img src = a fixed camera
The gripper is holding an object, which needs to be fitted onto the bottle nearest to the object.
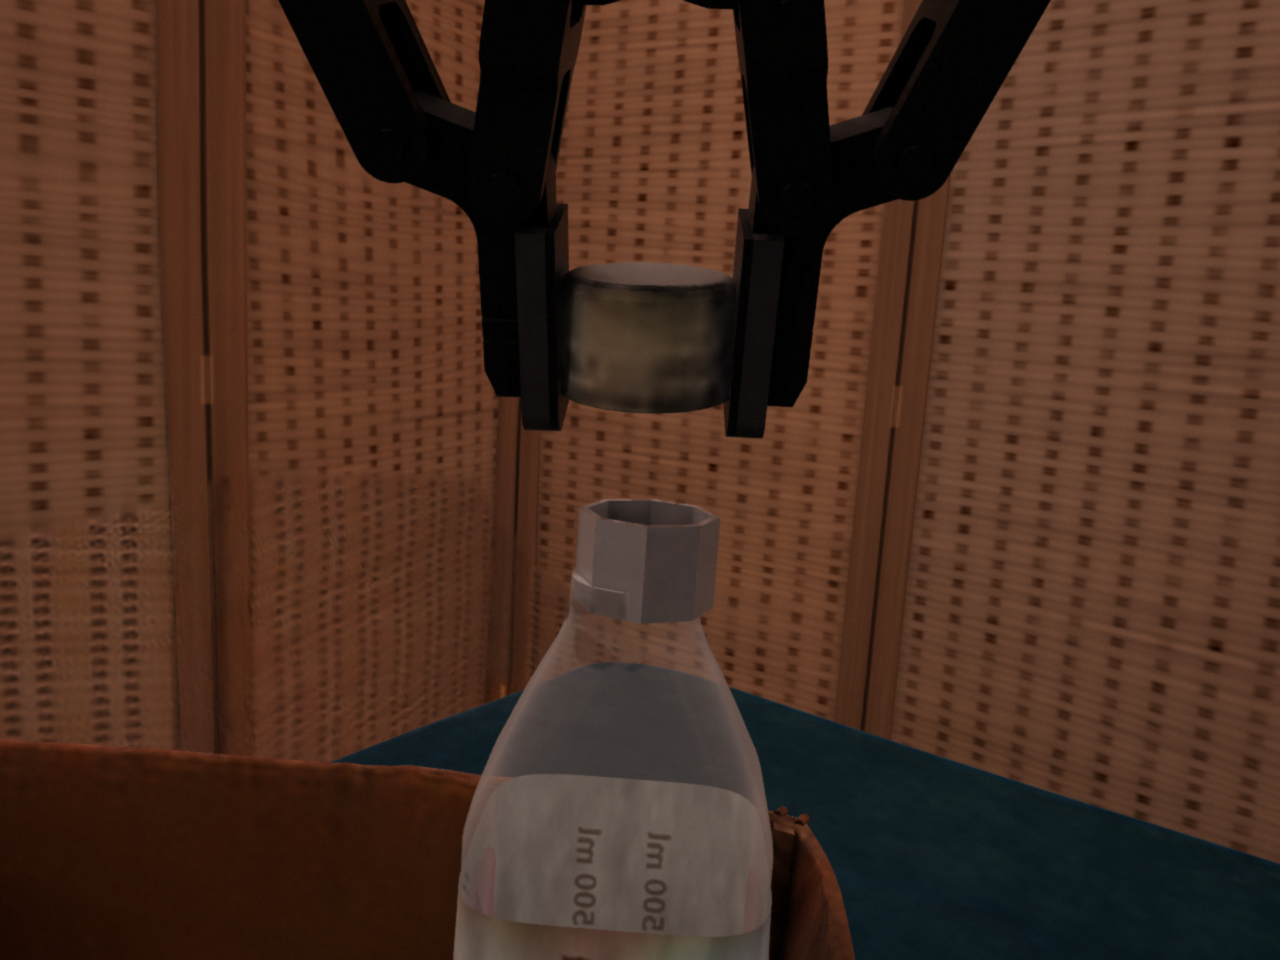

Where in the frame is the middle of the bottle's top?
(649, 511)
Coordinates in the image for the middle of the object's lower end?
(645, 389)
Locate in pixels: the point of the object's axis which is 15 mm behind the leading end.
(648, 308)
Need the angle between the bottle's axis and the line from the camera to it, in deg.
78
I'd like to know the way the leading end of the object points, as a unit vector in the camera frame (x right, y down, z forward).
[-0.03, 0.94, 0.34]
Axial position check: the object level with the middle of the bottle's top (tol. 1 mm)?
no
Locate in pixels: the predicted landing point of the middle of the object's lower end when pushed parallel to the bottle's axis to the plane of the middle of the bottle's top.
(638, 510)
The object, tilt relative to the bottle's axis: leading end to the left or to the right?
right
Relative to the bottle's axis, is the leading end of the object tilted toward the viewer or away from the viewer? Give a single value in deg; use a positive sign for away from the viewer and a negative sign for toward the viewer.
10
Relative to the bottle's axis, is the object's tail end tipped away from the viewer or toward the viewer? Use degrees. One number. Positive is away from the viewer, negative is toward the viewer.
-10
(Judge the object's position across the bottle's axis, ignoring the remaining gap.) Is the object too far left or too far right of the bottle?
left
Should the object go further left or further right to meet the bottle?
right
